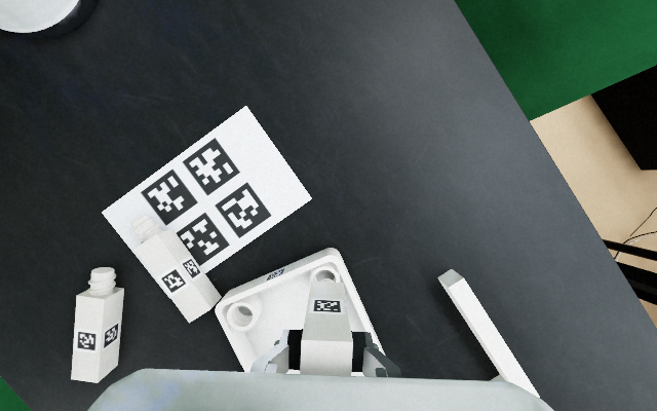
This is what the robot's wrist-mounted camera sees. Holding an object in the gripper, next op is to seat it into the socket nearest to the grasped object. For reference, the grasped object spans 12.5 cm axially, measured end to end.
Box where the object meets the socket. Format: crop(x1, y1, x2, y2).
crop(270, 240, 380, 350)
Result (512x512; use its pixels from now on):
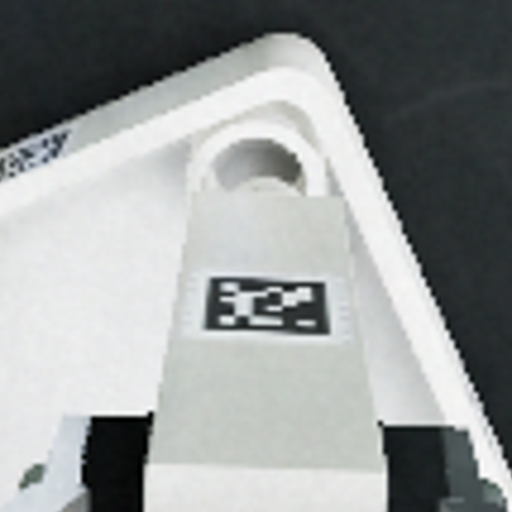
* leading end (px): (264, 219)
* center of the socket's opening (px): (255, 188)
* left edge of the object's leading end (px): (219, 219)
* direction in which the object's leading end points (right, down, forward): [0.00, -0.06, 1.00]

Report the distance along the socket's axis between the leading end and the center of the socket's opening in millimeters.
Can't tell exactly from this far: probably 3 to 34 mm. A closer look would help.
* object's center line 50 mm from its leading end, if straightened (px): (263, 329)
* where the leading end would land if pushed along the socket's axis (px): (264, 201)

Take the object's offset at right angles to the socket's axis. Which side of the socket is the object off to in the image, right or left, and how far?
Right, 2 mm

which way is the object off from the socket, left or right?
right

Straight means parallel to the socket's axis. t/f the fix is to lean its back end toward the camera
false

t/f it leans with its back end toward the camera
true

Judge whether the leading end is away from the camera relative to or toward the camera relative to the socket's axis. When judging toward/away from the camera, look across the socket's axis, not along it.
away
